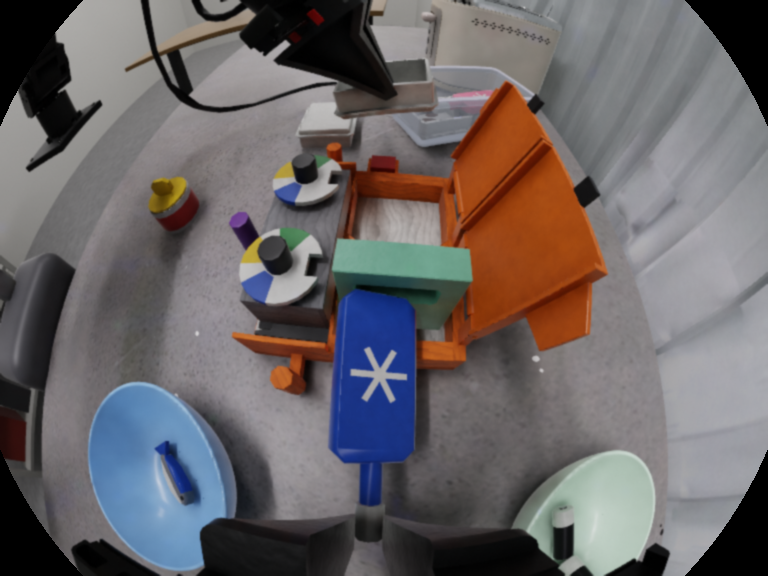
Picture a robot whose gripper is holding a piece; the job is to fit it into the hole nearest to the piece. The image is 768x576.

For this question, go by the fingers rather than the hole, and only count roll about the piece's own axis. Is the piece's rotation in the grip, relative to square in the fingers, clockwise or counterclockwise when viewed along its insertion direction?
Clockwise
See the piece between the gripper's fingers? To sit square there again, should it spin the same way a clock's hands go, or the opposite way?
It should spin the opposite way to a clock's hands, by 19°.
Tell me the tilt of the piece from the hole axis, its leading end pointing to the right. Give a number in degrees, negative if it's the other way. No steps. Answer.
-2
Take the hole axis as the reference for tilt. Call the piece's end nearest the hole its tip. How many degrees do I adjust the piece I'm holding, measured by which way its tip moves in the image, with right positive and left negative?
2°
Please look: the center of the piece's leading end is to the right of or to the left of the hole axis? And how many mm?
9.5 mm left
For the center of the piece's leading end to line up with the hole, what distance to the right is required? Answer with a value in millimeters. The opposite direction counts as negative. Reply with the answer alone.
9.5
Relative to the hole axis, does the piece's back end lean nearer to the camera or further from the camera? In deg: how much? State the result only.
1° further
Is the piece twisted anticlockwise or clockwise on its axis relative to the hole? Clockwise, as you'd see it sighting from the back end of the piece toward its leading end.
clockwise
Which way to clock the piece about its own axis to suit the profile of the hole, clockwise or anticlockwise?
anticlockwise
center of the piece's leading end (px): (378, 296)
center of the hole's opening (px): (396, 295)
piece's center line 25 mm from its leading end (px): (376, 342)
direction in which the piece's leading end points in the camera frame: [0.03, -0.91, 0.42]
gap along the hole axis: 1.3 mm
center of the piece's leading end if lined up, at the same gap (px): (396, 297)
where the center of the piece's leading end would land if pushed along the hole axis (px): (378, 294)
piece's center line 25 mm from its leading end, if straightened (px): (374, 342)
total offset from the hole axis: 9.5 mm
